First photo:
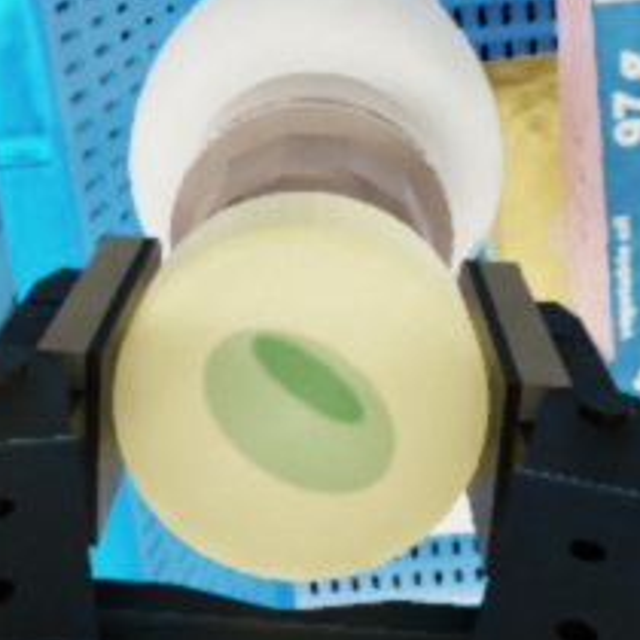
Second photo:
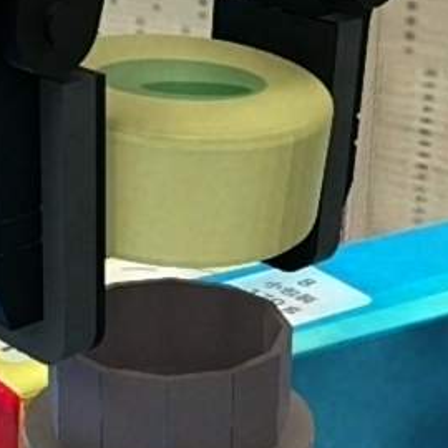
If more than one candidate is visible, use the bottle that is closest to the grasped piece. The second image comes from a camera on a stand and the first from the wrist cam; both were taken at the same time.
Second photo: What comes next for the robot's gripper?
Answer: Tilt the grasped piece's tail end 5.1° to the left and 4.9° further from the camera, pivoting on its leading end. Then slide it straight on.
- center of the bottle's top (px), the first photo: [309, 284]
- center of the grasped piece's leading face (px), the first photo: [303, 351]
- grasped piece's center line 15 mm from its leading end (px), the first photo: [300, 400]
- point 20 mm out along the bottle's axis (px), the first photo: [305, 355]
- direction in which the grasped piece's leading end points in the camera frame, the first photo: [0.02, -0.17, 0.99]
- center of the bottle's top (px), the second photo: [168, 324]
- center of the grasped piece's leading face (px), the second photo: [167, 203]
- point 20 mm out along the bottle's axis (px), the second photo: [169, 190]
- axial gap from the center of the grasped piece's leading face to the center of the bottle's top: 17.8 mm
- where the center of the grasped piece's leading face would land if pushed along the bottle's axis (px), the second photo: [166, 323]
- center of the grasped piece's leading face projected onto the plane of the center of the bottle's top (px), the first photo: [307, 289]
